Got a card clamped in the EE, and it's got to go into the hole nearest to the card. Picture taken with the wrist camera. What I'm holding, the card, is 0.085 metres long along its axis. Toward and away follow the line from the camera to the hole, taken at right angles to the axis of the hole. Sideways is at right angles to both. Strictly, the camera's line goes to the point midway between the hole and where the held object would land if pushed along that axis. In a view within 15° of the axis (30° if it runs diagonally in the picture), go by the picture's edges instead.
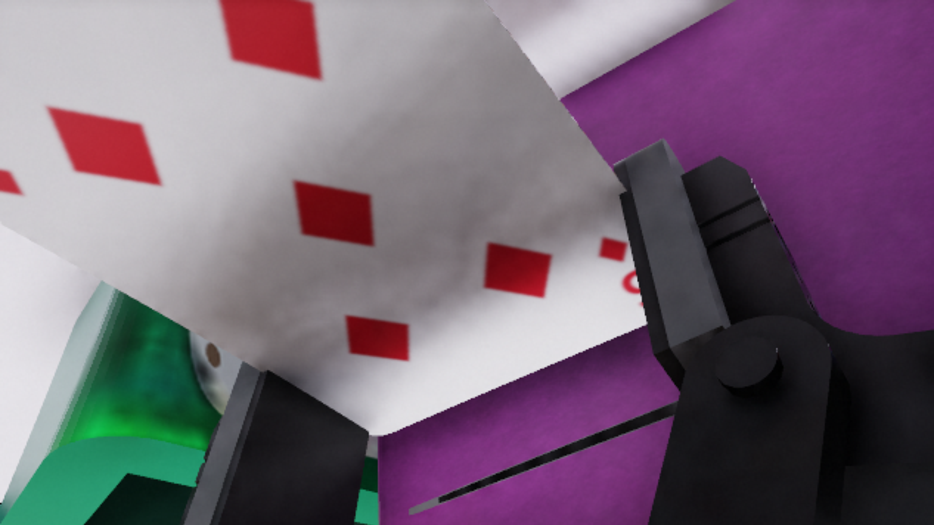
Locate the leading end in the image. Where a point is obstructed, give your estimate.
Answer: [526, 374]
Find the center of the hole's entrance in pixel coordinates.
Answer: [600, 436]
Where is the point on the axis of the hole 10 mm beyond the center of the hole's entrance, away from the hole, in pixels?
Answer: [567, 409]
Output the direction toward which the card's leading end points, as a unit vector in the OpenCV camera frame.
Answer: [0.55, 0.50, 0.67]
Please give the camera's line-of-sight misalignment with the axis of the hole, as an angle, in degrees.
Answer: 35°
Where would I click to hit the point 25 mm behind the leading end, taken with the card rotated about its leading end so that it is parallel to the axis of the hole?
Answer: [427, 290]
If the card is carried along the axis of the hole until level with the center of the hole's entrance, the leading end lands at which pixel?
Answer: [555, 397]
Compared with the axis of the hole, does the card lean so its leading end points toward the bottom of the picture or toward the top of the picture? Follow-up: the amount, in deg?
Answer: 0°
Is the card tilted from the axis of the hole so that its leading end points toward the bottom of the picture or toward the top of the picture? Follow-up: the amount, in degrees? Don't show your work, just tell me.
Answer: 0°
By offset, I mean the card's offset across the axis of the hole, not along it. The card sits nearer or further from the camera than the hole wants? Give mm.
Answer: Further, 11 mm.
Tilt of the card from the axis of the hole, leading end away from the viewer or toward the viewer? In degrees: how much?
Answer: away, 1°
